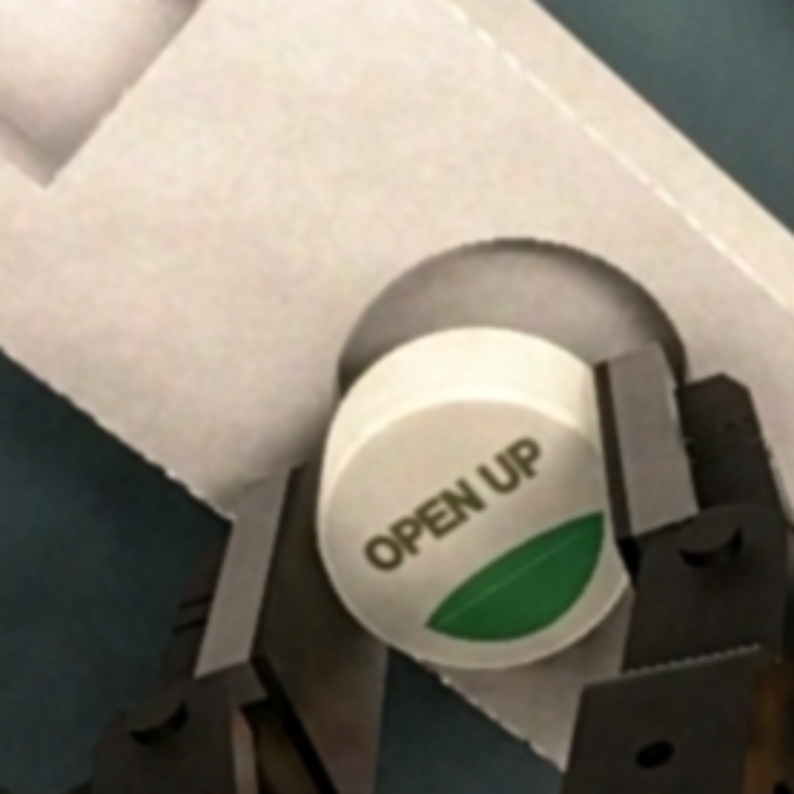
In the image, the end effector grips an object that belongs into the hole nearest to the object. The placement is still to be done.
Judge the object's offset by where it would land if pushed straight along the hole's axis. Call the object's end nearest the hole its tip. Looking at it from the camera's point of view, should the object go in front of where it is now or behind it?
front
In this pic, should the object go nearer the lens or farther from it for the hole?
Nearer
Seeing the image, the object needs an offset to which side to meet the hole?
The right
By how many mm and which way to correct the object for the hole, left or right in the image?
3 mm right
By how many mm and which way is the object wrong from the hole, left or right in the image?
3 mm left
